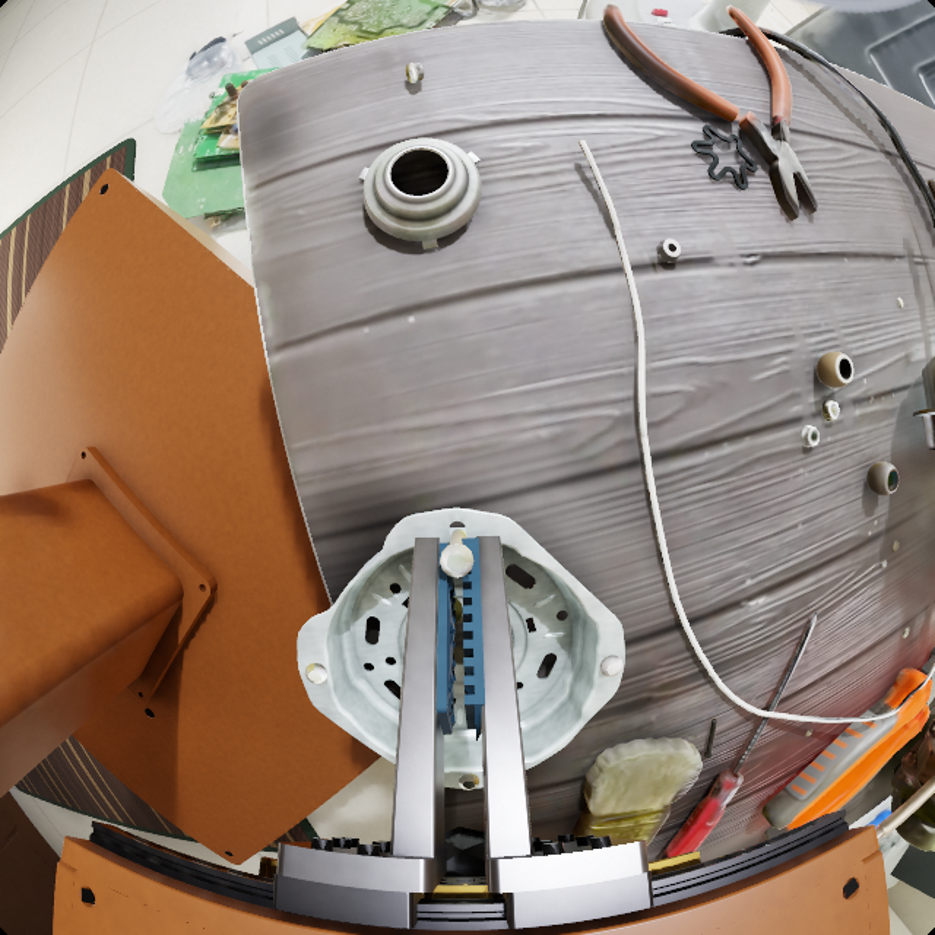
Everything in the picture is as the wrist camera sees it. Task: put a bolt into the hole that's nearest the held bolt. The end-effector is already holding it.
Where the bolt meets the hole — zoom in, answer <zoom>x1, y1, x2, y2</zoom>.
<zoom>370, 480, 520, 630</zoom>
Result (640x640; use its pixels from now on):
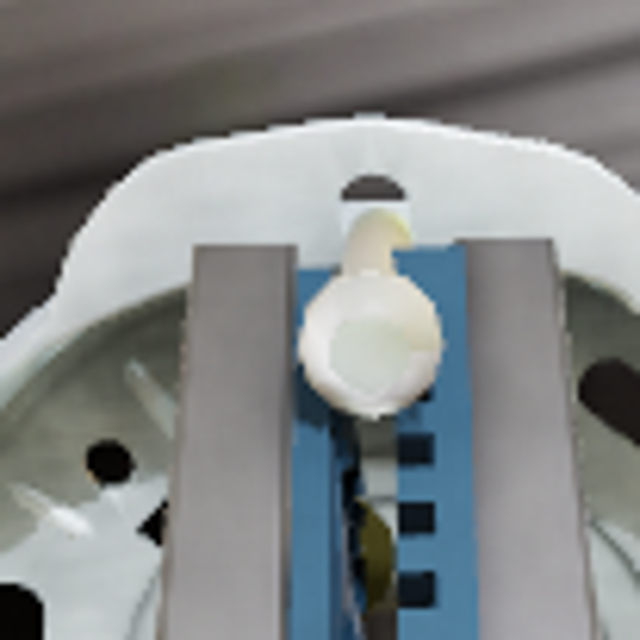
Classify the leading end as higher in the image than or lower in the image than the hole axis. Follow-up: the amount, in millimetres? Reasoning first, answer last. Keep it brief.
Leading end at [379, 236], hole at [373, 209]
Gap along the axis ≈ 0.3 mm
Pushed straight in, it lands at [379, 235]
Its miss has a component of 25.2 px down in the image
Scale that way ≈ 15.35 px/mm
Offset = 25.2 / 15.35 = 1.6 mm
Final answer: lower, 1.6 mm
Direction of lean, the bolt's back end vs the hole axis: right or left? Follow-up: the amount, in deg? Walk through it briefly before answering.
Leading end at [379, 236]
20 mm back along its center line: [372, 321]
If it were straight, that would be at [378, 330]
The difference has a component of 6.1 px left
At about 18.73 px/mm, that's 6.1 / 18.73 = 0.3 mm
Its back end leans asin(0.3 / 20) = 1° that way, so its leading end points right
Final answer: left, 1°
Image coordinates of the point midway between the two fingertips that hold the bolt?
[381, 364]
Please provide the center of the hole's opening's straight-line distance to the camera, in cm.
12.2 cm
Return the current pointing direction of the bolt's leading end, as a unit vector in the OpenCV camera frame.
[0.00, -0.08, 1.00]
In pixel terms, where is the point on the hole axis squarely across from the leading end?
[373, 211]
